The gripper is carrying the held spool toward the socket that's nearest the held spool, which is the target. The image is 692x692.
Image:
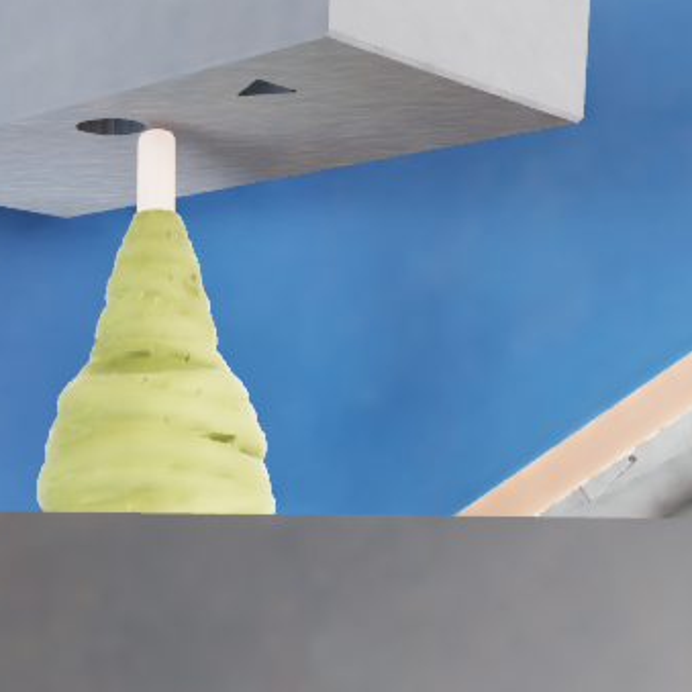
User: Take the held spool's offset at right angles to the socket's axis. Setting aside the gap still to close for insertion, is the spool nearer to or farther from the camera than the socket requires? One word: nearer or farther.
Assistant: nearer
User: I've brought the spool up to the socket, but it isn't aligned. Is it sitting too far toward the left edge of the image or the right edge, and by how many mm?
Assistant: The right edge, 5.4 mm
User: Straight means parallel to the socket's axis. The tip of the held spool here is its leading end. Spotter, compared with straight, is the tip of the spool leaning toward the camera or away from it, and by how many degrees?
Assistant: Away from the camera, 10.3°
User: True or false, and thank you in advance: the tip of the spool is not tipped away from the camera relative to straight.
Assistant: False
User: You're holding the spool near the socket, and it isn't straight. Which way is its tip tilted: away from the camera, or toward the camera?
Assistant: away
